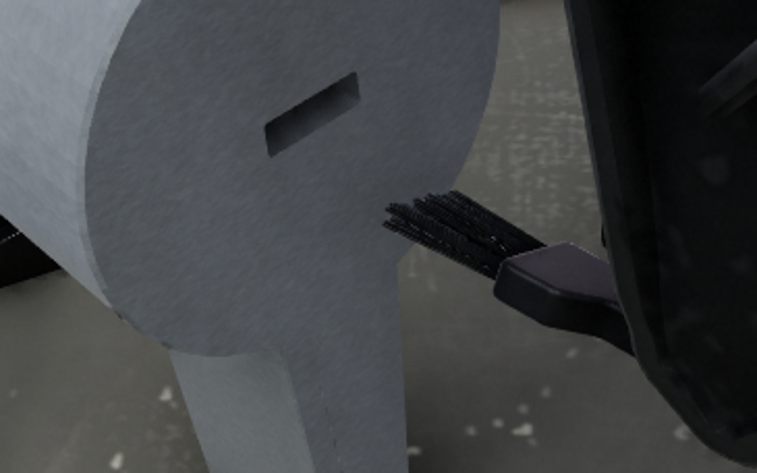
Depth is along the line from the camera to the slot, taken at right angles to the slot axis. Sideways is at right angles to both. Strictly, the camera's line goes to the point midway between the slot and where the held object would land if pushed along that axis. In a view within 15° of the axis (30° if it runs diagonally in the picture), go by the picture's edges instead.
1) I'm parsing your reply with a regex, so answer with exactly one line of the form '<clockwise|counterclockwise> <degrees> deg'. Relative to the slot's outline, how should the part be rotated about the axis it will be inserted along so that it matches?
counterclockwise 28 deg
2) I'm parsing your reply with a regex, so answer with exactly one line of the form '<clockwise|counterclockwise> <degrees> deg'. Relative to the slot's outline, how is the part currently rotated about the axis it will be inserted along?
clockwise 28 deg
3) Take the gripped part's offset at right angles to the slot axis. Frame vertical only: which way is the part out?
Toward the bottom
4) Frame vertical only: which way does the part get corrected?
Toward the top
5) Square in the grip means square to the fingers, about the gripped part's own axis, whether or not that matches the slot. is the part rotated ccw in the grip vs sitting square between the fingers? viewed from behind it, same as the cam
no
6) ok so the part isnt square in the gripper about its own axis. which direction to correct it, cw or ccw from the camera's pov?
ccw
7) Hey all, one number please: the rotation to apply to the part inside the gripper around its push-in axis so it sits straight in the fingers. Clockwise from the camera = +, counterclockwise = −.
-25°
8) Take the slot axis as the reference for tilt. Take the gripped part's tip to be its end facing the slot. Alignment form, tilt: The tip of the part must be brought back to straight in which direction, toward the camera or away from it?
The tip must be brought back 8° away from the camera.
